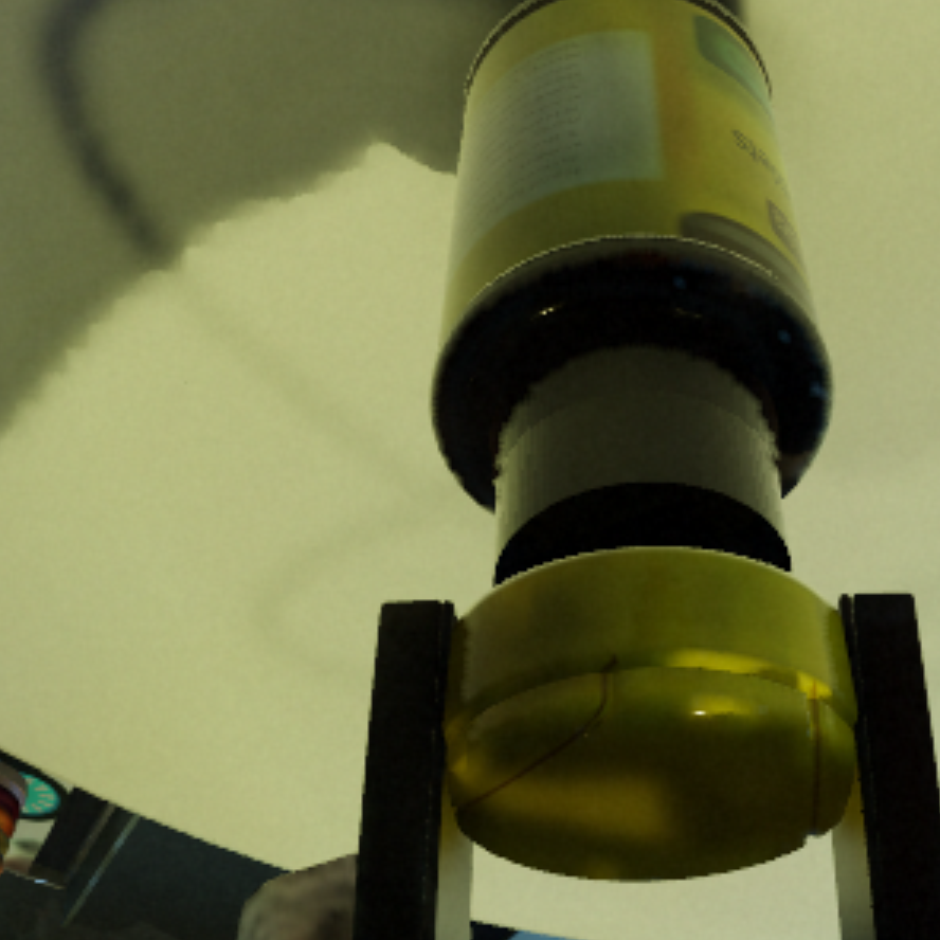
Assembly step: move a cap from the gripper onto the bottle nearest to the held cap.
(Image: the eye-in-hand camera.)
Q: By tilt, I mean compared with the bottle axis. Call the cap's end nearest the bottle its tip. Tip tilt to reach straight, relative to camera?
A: 5° away from the camera.

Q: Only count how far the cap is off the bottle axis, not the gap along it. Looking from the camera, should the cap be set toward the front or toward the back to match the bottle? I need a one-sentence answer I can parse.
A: It should be set toward the back.

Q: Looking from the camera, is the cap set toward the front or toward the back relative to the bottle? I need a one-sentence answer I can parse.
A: It is set toward the front.
